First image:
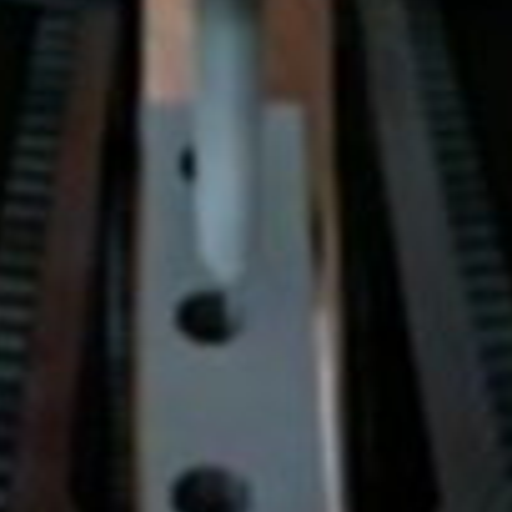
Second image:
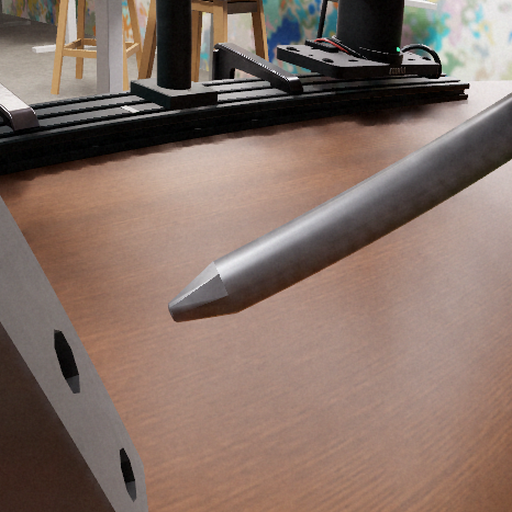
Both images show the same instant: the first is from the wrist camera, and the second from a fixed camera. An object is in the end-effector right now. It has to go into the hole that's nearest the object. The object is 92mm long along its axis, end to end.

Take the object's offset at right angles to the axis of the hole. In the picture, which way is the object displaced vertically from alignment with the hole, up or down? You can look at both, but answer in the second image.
Up
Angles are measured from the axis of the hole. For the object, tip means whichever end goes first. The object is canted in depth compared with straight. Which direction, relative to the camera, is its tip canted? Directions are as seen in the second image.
Away from the camera
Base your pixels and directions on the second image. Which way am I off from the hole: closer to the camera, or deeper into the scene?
Closer to the camera.
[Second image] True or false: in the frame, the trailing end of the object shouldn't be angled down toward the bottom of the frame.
False
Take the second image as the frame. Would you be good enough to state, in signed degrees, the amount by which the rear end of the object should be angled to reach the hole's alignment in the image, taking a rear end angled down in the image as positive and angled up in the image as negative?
+5°
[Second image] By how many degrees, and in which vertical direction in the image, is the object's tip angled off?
5° down
